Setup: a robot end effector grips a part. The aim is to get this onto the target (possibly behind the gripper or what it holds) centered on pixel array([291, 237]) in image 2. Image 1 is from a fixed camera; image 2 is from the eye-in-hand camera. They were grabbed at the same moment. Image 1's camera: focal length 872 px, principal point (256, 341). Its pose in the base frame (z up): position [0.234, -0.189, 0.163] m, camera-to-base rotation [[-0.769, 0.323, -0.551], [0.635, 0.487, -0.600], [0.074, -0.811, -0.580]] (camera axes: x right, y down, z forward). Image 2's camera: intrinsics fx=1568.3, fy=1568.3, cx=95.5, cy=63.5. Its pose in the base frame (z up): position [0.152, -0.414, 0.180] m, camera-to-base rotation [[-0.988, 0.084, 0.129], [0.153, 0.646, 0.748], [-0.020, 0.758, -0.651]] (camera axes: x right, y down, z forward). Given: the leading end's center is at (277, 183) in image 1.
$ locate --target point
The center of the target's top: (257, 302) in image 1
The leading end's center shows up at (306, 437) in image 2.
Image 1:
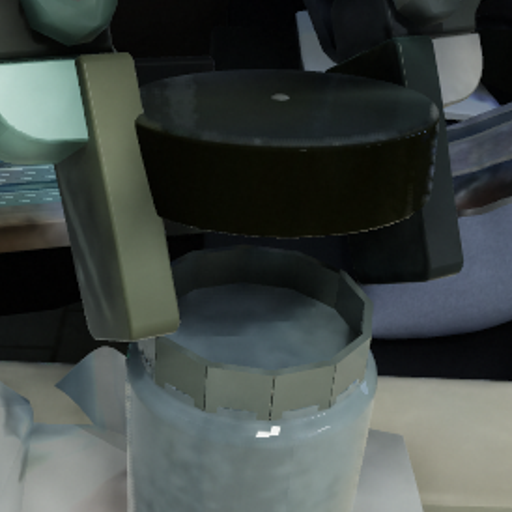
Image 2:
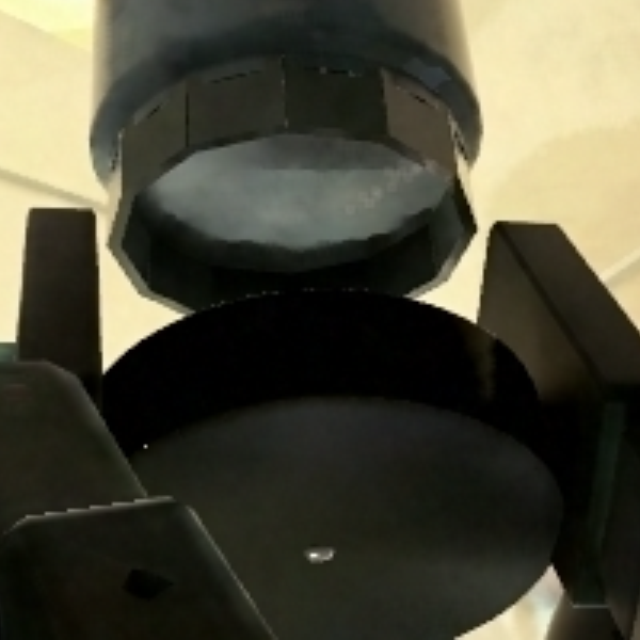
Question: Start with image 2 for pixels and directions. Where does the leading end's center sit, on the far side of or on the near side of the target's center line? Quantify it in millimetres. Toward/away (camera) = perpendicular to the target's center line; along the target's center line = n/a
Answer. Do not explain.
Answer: Far side, 1.9 mm
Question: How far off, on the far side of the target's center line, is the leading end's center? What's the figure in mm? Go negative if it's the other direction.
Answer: 1.9
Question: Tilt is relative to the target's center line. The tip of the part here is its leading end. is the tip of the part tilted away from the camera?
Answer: yes
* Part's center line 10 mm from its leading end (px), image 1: (279, 115)
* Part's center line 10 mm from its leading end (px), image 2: (317, 528)
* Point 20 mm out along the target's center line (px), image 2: (303, 410)
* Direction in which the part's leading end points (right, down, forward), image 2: [0.00, -0.66, 0.75]
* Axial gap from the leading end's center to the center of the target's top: 21.8 mm
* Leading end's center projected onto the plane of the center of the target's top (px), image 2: (292, 248)
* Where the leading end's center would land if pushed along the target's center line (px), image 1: (265, 308)
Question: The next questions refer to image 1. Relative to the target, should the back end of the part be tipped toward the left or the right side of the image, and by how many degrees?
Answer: Toward the right side, 4 degrees
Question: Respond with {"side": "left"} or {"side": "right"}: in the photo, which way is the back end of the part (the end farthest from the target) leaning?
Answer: {"side": "left"}
